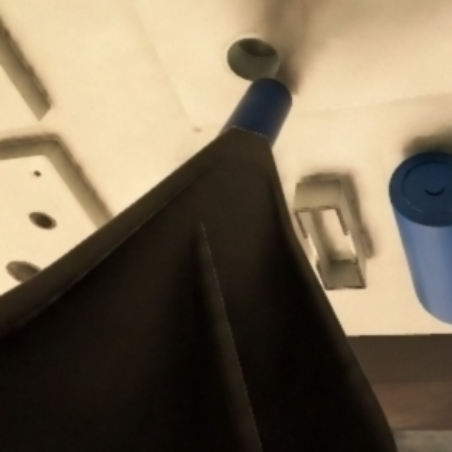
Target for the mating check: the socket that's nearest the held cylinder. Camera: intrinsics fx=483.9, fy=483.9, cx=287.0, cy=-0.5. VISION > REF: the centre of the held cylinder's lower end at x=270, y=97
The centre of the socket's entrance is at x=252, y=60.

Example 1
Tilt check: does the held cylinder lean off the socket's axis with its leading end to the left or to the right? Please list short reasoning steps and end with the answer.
Leading end at x=270, y=97
10 mm back along its center line: x=260, y=115
If it were straight, that would be at x=265, y=119
The difference has a component of 5.7 px to the left
At about 3.21 px/mm, that's 5.7 / 3.21 = 1.8 mm
Its rear end leans asin(1.8 / 10) = 10° that way, so its leading end points to the right
=> right
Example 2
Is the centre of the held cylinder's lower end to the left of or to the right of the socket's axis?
right
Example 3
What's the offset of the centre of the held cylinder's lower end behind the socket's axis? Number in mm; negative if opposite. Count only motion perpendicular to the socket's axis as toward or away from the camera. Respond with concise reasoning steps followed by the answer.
Leading end at x=270, y=97, socket at x=252, y=60
Gap along the axis ≈ 3.4 mm
Pushed straight in, it lands at x=271, y=91
Its miss has a component of 24.9 px away from the viewer
Scale that way ≈ 2.37 px/mm
Offset = 24.9 / 2.37 = 10.5 mm
=> 10.5
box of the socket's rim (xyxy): [227, 38, 278, 81]
